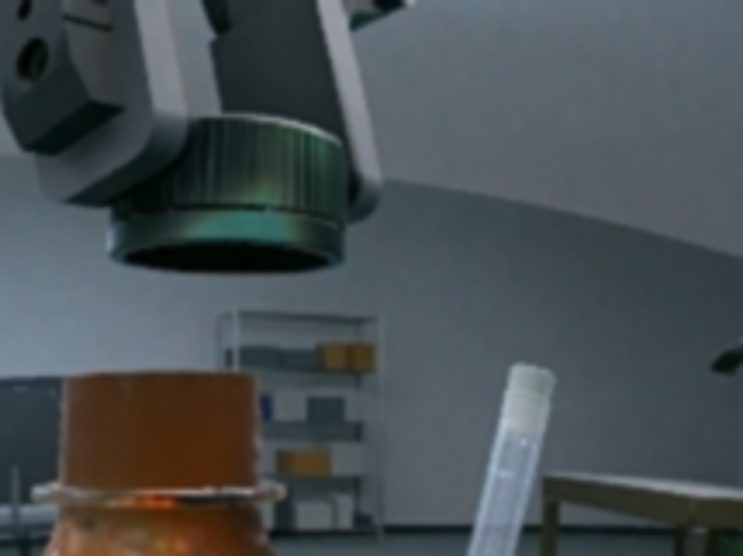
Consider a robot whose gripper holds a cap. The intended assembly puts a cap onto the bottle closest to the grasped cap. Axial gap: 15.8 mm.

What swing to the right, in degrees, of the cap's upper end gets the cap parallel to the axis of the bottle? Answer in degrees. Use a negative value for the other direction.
-1
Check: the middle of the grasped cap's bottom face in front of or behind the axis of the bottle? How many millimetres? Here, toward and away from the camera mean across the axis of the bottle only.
Unclear from this view: somewhere between 6.0 mm in front and 22.0 mm behind. I'd look again from closer, or from another side.
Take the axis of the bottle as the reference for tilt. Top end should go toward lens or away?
away
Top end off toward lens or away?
toward
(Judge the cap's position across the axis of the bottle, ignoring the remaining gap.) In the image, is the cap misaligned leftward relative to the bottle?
No
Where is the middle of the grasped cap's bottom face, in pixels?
(226, 259)
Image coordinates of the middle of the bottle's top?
(161, 376)
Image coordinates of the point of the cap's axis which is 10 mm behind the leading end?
(226, 187)
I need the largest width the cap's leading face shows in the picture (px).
237
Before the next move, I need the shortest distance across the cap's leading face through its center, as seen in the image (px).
36
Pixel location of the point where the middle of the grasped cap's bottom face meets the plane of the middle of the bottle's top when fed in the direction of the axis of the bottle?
(228, 376)
